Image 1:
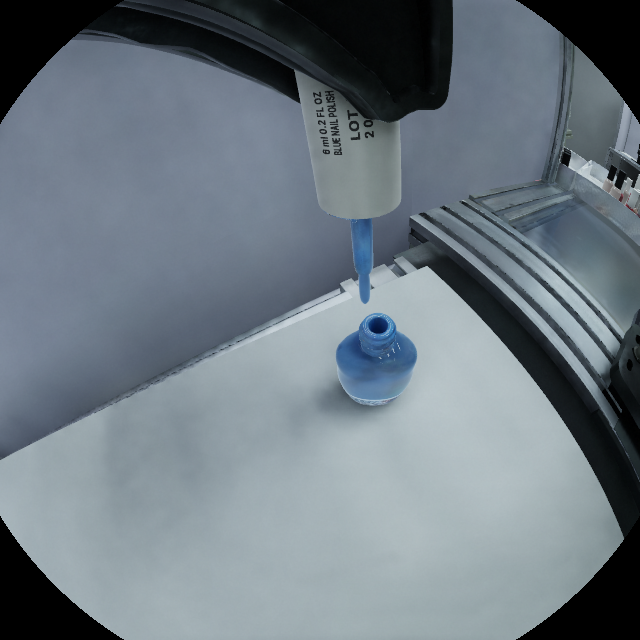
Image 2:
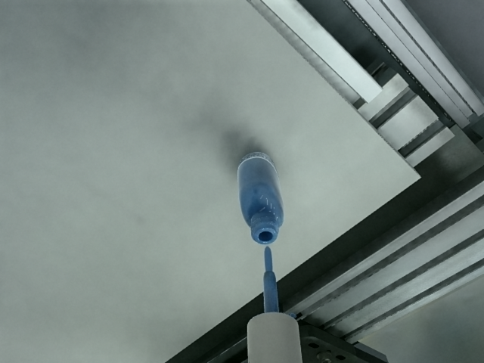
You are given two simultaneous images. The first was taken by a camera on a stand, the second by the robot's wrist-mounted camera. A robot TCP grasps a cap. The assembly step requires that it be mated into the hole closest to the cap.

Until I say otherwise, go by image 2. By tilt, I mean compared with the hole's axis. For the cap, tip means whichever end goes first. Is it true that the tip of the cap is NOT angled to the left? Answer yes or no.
yes
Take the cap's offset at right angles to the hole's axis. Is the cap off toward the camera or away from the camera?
toward the camera
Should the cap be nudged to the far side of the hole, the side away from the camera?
Yes
